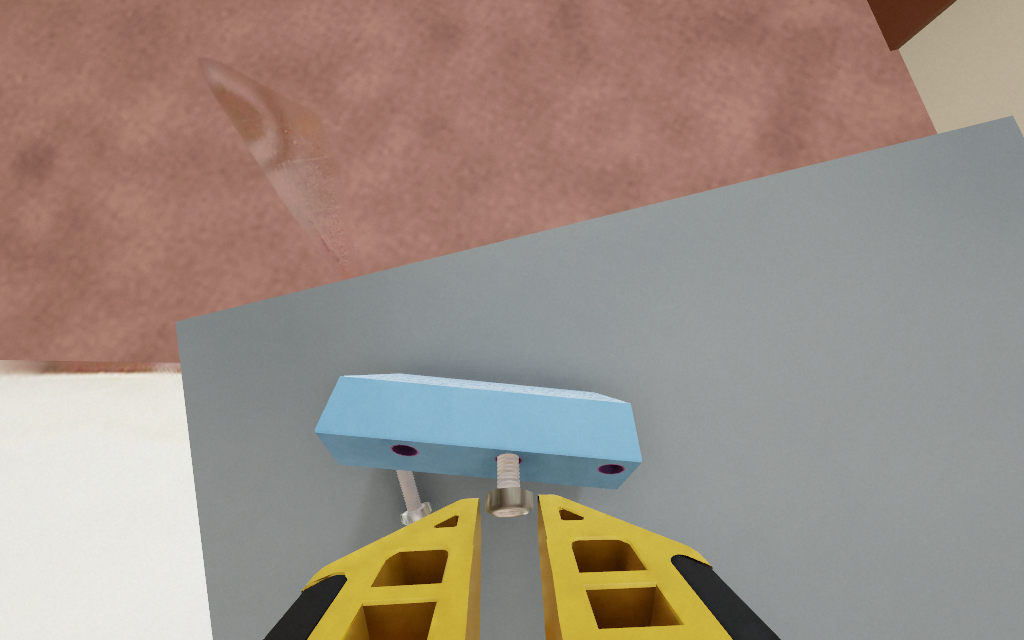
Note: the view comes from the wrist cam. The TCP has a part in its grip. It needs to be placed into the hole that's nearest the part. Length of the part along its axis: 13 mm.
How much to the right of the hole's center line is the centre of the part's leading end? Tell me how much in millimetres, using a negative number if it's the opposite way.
-0.2

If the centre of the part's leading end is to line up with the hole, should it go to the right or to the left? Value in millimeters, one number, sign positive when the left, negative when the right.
-0.2

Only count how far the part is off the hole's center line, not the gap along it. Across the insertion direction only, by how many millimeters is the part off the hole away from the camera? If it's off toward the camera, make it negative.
-2.5 mm

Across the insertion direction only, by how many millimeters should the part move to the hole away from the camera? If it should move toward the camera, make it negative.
+2.5 mm

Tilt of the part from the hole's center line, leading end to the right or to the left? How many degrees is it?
Left, 5°

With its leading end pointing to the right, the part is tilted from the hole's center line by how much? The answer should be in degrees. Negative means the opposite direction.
-5

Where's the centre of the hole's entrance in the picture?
[508, 460]

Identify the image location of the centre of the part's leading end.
[507, 457]

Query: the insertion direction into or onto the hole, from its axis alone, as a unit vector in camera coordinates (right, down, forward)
[0.06, -0.72, 0.69]

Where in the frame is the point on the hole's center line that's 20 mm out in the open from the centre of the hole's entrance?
[502, 546]

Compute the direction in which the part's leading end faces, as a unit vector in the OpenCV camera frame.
[-0.03, -0.73, 0.68]

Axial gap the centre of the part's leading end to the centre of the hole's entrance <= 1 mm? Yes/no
Yes

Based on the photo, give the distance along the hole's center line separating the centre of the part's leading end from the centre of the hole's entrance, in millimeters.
0.4 mm

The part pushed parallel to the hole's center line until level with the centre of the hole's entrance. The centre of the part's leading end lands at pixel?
[508, 456]

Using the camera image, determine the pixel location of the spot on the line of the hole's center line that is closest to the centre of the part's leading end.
[508, 461]

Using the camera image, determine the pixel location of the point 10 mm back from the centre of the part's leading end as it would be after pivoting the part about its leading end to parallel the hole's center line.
[505, 498]

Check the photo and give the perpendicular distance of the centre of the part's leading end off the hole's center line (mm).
2.5 mm
